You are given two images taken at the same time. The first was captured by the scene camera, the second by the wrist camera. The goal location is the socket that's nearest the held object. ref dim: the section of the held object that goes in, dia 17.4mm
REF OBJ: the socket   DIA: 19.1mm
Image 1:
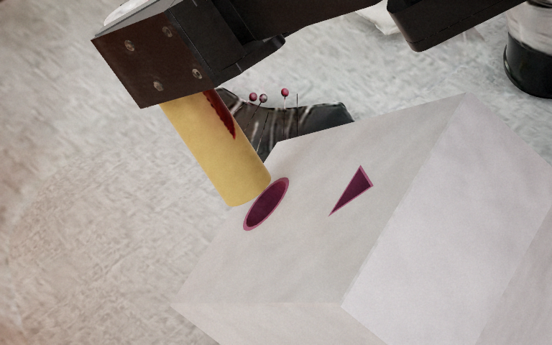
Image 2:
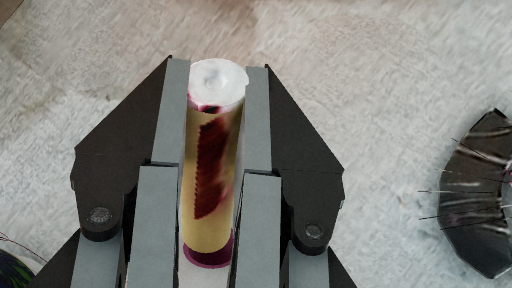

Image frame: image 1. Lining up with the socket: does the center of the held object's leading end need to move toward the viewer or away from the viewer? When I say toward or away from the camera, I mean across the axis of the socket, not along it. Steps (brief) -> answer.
Image 1: leading end at [249, 190], socket at [265, 203]
Image 2: leading end at [205, 231], socket at [214, 246]
Let g be the gap along the axis, d the offset away from image 1's camera, and s the offset downward in image 1
s ≈ 0.1 mm
In image 1 it looks 7.0 mm out along the axis: 0.95 g + 0.31 d = 7.0
In image 2 it looks -2.6 mm across the axis (right is positive): 0.85 d - 0.53 s = -2.6
Solving: g = 8.3 mm, d = -3.0 mm
Final answer: Away
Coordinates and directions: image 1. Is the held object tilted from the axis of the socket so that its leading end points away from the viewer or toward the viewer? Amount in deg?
Away, 5°
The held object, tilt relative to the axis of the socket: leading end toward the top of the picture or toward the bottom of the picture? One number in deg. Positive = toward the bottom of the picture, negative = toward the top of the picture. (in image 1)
16
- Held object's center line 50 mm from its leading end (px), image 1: [165, 64]
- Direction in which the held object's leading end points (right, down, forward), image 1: [0.51, 0.78, 0.37]
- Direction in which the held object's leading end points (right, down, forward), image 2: [-0.10, 0.66, 0.75]
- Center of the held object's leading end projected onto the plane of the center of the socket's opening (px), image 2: [206, 249]
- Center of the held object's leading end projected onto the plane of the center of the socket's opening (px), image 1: [267, 205]
